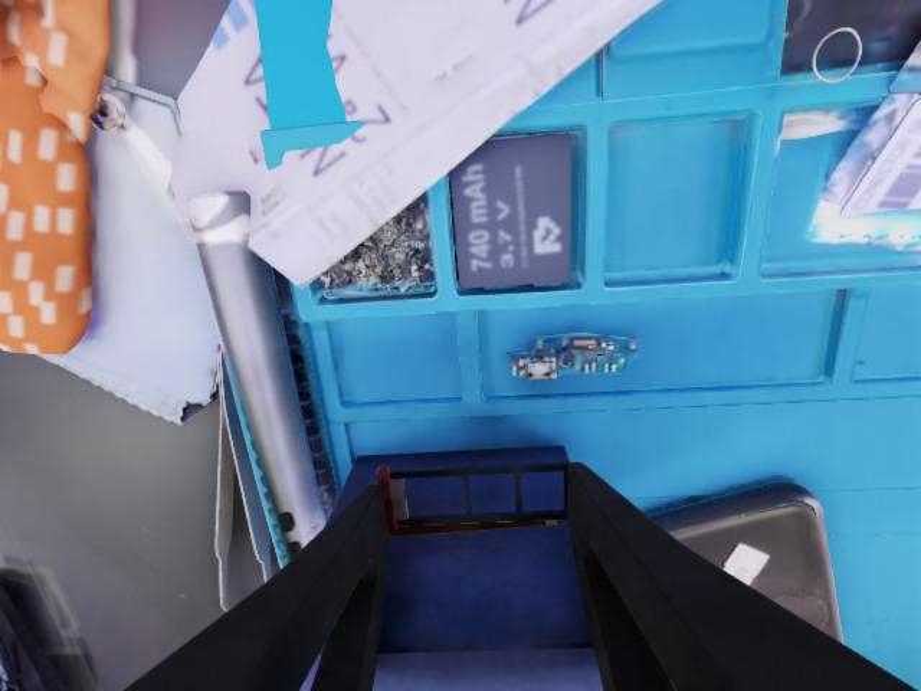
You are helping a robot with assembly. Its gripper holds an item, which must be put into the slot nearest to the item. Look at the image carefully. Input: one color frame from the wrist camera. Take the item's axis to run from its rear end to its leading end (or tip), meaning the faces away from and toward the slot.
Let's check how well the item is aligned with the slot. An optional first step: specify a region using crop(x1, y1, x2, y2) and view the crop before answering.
crop(240, 281, 650, 691)
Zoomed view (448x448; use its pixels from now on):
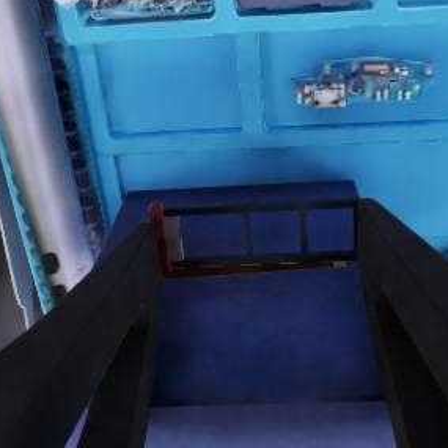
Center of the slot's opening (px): (244, 270)
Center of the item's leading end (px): (259, 269)
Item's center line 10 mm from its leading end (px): (256, 227)
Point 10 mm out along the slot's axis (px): (240, 235)
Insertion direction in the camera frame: [0.08, 0.95, 0.31]
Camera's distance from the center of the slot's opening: 11.8 cm
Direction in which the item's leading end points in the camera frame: [0.07, 0.95, 0.31]
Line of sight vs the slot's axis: 48.5°
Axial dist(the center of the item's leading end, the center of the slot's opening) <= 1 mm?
No
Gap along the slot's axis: 10.7 mm
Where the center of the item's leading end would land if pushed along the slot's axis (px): (262, 310)
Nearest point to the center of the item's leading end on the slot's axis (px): (240, 232)
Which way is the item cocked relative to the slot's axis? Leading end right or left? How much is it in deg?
0.2° left
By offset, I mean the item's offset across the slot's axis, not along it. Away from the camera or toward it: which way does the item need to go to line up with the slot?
away
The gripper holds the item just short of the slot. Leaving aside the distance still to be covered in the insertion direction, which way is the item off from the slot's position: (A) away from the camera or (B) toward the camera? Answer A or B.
B
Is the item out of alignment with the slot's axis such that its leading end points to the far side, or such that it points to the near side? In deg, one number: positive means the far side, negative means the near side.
-0.2
